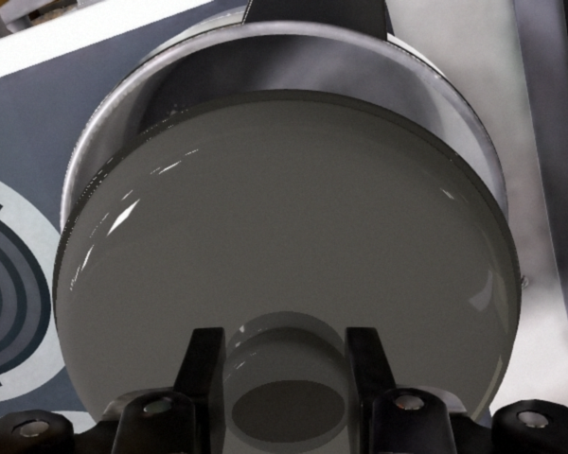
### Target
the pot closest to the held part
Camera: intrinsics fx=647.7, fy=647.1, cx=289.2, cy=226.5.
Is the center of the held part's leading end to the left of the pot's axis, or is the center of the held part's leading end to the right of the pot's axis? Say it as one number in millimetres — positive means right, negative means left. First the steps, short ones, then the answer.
Leading end at [286, 316], pot at [285, 252]
Gap along the axis ≈ 16.5 mm
Pushed straight on, it lands at [286, 283]
Its miss has a component of 1.0 px right
Scale that way ≈ 3.53 px/mm
Offset = 1.0 / 3.53 = 0.3 mm
Answer: 0.3
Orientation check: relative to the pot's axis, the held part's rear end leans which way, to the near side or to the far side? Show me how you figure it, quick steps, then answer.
Leading end at [286, 316]
30 mm back along its center line: [286, 389]
If it were straight, that would be at [287, 395]
The difference has a component of 6.1 px to the near side
At about 3.46 px/mm, that's 6.1 / 3.46 = 1.8 mm
Its rear end leans asin(1.8 / 30) = 3° that way, so its leading end points to the far side
Answer: near side
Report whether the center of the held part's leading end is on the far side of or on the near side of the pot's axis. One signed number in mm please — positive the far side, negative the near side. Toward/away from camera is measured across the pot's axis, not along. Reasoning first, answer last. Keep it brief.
Leading end at [286, 316], pot at [285, 252]
Gap along the axis ≈ 16.5 mm
Pushed straight on, it lands at [286, 283]
Its miss has a component of 31.1 px to the far side
Scale that way ≈ 3.03 px/mm
Offset = 31.1 / 3.03 = 10.3 mm
Answer: 10.3
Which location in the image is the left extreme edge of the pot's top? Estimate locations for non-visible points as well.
[61, 254]
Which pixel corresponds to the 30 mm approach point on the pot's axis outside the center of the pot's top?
[285, 314]
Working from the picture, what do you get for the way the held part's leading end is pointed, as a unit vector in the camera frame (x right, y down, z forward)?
[0.00, -0.41, 0.91]
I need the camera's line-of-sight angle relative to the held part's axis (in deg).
32 deg
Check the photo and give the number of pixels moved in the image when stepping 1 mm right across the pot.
3.6
